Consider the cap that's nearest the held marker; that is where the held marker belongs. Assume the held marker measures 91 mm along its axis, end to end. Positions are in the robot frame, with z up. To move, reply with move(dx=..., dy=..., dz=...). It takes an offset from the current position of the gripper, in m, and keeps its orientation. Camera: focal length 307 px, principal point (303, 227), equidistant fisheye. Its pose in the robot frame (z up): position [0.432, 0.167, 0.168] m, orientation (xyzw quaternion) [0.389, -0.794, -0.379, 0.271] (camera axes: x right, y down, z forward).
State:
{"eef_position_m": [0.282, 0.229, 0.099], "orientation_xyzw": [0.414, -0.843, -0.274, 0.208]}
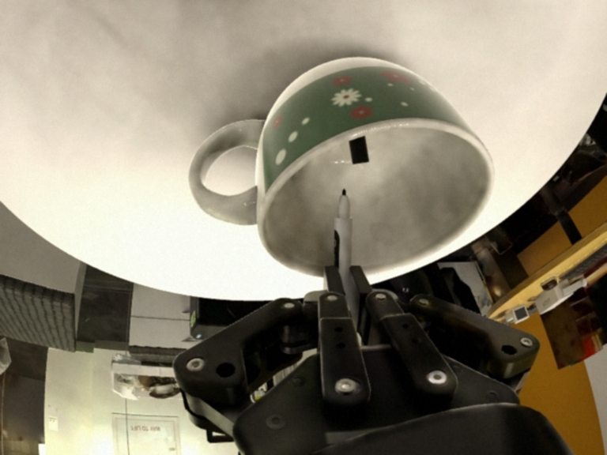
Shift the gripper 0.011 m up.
move(dx=0.000, dy=0.000, dz=0.011)
